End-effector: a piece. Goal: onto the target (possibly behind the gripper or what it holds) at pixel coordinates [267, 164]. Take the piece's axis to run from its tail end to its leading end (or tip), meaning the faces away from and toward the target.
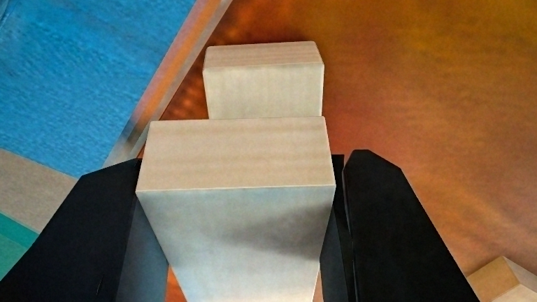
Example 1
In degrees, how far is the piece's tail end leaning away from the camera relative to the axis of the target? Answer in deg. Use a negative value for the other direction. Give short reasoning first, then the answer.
Leading end at (247, 212)
10 mm back along its center line: (246, 253)
If it were straight, that would be at (247, 247)
The difference has a component of 7.2 px away from the camera
At about 3.14 px/mm, that's 7.2 / 3.14 = 2.3 mm
Its tail end leans asin(2.3 / 10) = 13° that way, so its leading end points toward the camera
Answer: 13
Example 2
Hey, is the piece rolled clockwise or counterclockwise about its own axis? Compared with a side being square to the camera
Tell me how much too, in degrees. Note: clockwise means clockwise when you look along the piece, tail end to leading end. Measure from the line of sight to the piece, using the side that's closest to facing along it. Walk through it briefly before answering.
Across its leading end, its midline runs from (182, 214) to (311, 210)
Square to the camera, that would run from (181, 212) to (311, 212)
So it's rolled about 3° counterclockwise
Answer: 3 deg counterclockwise
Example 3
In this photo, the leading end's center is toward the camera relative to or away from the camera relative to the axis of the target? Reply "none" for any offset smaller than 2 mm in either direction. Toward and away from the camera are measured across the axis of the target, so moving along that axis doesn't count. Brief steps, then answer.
Leading end at (247, 212), target at (267, 164)
Gap along the axis ≈ 25.5 mm
Pushed straight on, it lands at (245, 145)
Its miss has a component of 20.4 px toward the camera
Scale that way ≈ 2.82 px/mm
Offset = 20.4 / 2.82 = 7.2 mm
Answer: Toward
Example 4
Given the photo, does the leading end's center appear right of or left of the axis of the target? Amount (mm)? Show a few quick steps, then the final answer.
Leading end at (247, 212), target at (267, 164)
Gap along the axis ≈ 25.5 mm
Pushed straight on, it lands at (245, 145)
Its miss has a component of 20.8 px left
Scale that way ≈ 3.56 px/mm
Offset = 20.8 / 3.56 = 5.8 mm
Answer: 5.8 mm left
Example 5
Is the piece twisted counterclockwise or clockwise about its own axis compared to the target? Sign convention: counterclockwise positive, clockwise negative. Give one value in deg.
-1
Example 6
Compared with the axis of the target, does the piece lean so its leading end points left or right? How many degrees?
2 deg right
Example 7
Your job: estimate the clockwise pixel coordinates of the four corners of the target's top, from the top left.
(200, 68), (326, 61), (316, 233), (225, 239)
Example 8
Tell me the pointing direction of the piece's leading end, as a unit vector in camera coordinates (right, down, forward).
[-0.03, -0.77, 0.64]
